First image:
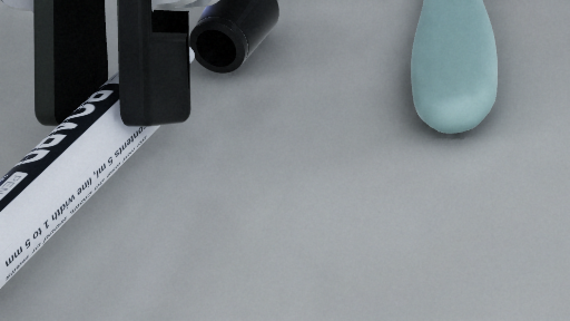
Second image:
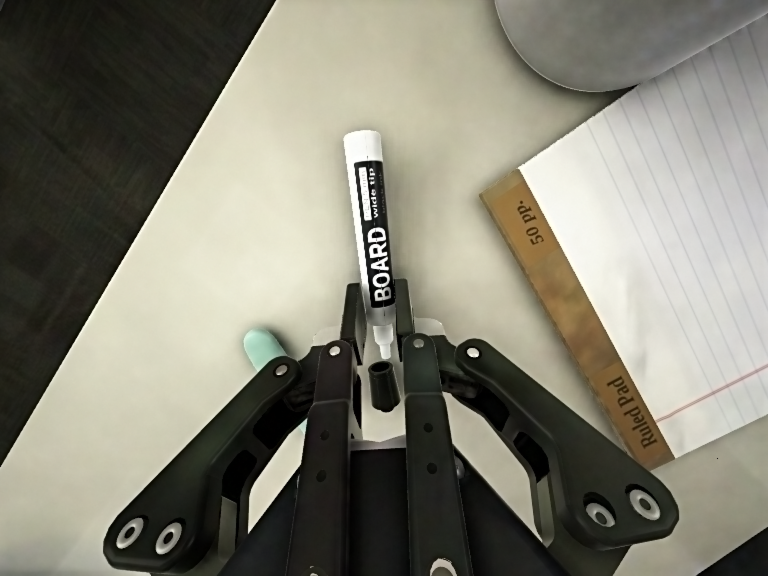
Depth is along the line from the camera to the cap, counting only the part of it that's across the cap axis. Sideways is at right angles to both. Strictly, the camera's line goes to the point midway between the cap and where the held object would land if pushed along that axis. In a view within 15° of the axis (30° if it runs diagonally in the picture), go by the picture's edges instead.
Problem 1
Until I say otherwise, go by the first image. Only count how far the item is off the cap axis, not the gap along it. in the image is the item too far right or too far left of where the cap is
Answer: too far left
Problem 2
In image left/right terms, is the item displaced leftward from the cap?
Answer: Yes
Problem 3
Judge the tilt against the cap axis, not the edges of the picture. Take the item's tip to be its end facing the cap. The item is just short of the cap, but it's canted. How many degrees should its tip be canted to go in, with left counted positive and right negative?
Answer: +6°
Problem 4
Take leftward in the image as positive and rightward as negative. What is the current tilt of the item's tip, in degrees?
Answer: -6°
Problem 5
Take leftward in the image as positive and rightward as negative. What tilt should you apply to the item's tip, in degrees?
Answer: 6°
